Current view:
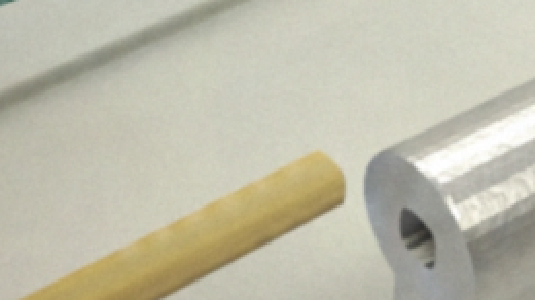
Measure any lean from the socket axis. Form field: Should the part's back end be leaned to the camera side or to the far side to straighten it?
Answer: The back end should be leaned 2.3° to the far side.
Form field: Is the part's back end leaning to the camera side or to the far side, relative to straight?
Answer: The back end leans 2.3° to the camera side.
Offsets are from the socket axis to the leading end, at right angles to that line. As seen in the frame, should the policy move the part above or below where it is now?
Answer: Below
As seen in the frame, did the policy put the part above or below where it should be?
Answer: Above
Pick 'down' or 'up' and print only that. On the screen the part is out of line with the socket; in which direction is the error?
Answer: up
